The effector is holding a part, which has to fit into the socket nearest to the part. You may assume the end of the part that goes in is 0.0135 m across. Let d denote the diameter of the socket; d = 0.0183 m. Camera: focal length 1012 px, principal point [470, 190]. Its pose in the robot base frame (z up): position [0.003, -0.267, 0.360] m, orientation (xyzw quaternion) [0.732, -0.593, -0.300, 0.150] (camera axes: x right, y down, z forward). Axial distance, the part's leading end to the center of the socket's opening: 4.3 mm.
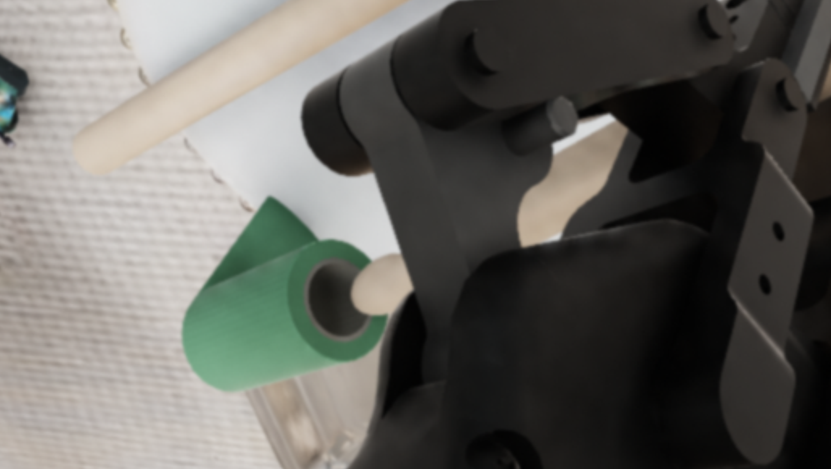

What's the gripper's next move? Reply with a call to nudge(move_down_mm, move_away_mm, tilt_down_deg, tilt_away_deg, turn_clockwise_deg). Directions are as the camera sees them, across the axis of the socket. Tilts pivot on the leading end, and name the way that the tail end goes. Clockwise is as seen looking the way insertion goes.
nudge(-1.8, -1.9, 7, -13, 0)
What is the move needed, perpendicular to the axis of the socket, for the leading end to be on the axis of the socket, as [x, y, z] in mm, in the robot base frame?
[1.6, 2.0, 0.7]
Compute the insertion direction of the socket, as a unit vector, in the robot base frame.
[-0.72, 0.67, -0.20]
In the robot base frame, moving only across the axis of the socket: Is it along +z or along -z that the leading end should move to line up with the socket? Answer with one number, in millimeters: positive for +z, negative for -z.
+0.7
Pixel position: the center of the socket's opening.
[339, 299]
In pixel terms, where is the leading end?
[358, 300]
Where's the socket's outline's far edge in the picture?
[367, 289]
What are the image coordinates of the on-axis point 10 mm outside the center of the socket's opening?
[363, 290]
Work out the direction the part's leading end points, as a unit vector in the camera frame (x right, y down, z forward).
[-0.75, 0.43, 0.50]
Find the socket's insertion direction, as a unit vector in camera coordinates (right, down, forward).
[-0.67, 0.28, 0.69]
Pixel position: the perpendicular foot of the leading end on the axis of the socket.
[349, 295]
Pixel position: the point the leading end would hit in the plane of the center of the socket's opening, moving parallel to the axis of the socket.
[347, 304]
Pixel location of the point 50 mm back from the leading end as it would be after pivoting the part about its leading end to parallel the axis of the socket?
[499, 252]
